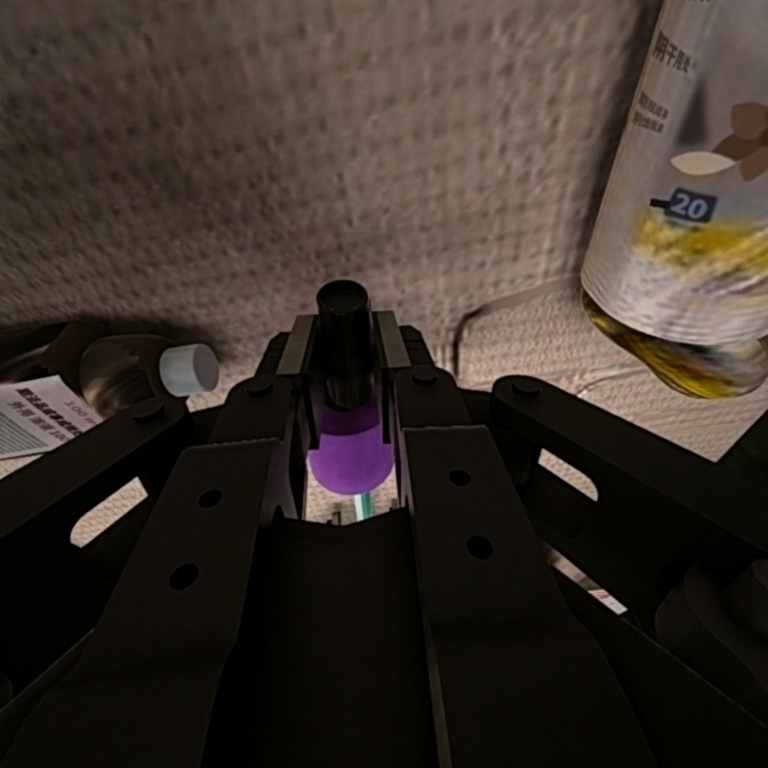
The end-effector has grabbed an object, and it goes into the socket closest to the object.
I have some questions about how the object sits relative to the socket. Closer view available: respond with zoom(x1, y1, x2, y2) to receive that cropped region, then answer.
zoom(190, 240, 420, 470)
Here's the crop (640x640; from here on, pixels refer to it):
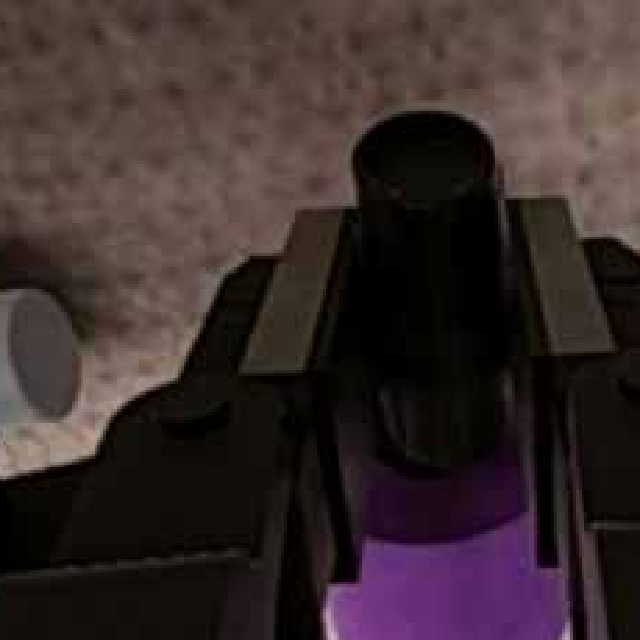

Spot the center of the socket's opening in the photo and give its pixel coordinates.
(431, 428)

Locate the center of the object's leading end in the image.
(450, 418)

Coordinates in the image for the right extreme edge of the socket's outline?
(494, 421)

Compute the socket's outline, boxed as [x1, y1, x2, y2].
[367, 383, 495, 478]

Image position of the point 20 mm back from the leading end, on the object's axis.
(439, 318)

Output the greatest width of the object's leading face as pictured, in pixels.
124

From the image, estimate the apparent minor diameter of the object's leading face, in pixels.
102

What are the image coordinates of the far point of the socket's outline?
(426, 384)

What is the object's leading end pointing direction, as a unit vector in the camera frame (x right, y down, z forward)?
[-0.02, 0.58, 0.82]

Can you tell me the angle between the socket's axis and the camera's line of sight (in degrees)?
43

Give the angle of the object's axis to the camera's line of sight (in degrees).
34

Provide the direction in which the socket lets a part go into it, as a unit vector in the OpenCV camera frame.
[0.00, 0.70, 0.72]

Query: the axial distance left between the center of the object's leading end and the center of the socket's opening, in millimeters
1

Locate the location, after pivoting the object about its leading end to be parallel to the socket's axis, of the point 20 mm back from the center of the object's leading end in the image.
(437, 298)

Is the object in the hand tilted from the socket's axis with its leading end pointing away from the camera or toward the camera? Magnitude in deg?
9° away

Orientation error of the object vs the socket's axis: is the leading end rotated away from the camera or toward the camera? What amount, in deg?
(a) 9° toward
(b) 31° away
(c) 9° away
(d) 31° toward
c

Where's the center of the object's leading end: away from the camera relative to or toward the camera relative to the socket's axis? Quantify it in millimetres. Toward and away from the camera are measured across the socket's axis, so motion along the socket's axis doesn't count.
0 mm
